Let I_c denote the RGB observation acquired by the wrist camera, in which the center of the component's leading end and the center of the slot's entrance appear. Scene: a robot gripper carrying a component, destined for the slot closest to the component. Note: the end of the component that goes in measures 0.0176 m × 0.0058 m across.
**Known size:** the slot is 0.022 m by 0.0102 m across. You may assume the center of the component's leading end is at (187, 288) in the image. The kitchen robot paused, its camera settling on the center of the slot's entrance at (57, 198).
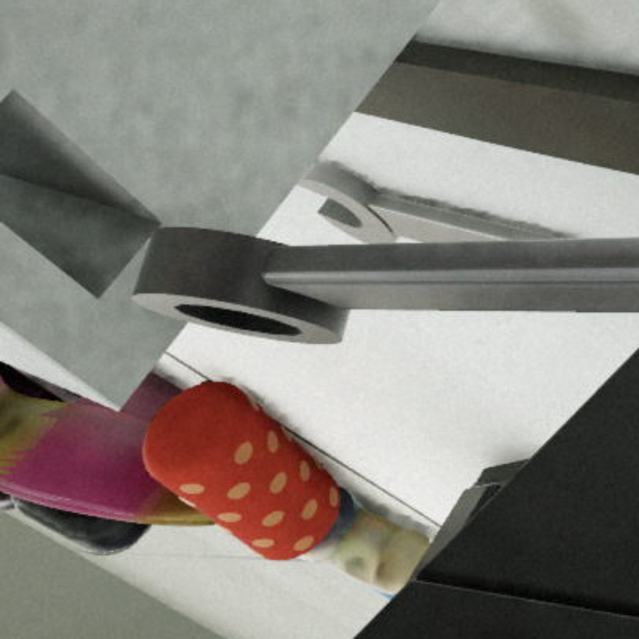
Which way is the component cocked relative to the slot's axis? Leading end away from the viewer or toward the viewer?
Away

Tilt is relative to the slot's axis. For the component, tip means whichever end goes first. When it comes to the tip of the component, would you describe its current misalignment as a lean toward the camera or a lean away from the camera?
Away

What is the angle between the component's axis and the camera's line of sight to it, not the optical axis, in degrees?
33 degrees

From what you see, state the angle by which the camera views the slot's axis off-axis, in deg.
32 degrees

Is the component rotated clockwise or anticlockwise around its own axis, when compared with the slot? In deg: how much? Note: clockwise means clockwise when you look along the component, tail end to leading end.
Anticlockwise, 19 degrees

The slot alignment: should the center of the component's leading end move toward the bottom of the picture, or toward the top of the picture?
Up

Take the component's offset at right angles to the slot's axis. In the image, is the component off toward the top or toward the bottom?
Bottom

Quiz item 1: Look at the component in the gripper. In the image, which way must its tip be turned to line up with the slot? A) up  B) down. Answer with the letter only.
A

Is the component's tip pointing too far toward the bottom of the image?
Yes

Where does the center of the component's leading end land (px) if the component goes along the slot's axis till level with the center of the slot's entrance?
(49, 242)

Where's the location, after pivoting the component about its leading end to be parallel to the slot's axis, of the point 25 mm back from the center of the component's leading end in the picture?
(372, 350)
